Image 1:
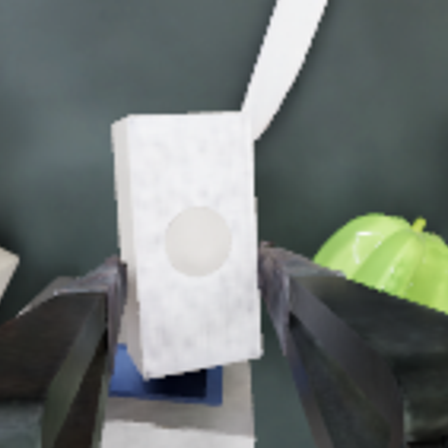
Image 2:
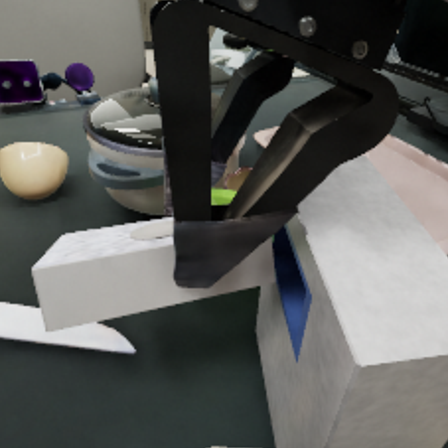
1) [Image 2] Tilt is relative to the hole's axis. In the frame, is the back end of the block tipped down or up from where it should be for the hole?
down
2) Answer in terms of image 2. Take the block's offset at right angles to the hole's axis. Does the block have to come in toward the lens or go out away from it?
in
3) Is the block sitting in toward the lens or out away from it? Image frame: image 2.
out
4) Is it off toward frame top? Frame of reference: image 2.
Yes
